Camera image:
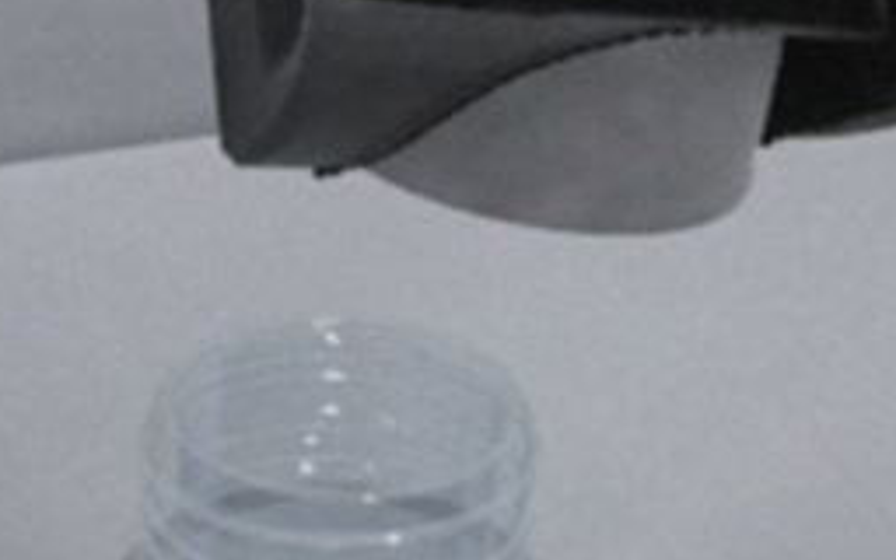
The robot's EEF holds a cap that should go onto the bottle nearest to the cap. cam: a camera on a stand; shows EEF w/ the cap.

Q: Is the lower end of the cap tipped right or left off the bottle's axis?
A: left
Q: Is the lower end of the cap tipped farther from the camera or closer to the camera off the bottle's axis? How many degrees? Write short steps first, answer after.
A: If it were straight, the cap would be seen about 67° from end-on
It's seen about 68° from end-on
Its back end leans 68 - 67 = 1° farther from the camera, so its lower end points closer to the camera
Answer: closer, 1°
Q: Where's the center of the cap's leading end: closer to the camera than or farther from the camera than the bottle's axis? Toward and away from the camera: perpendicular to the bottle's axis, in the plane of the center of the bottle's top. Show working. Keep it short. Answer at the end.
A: Lower end at [531, 134], bottle at [343, 395]
Gap along the axis ≈ 14.8 mm
Pushed straight on, it lands at [515, 321]
Its miss has a component of 85.2 px farther from the camera
Scale that way ≈ 6.97 px/mm
Offset = 85.2 / 6.97 = 12.2 mm
Answer: farther
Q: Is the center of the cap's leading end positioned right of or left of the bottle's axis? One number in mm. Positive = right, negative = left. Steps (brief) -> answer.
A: Lower end at [531, 134], bottle at [343, 395]
Gap along the axis ≈ 14.8 mm
Pushed straight on, it lands at [515, 321]
Its miss has a component of 166.1 px right
Scale that way ≈ 14.31 px/mm
Offset = 166.1 / 14.31 = 11.6 mm
Answer: 11.6
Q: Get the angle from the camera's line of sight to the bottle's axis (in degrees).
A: 60°
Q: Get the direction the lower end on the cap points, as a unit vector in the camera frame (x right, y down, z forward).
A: [-0.20, 0.88, 0.43]
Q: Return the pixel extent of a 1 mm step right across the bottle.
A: 14.9
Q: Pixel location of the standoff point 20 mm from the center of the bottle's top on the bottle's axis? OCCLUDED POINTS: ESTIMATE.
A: [356, 123]
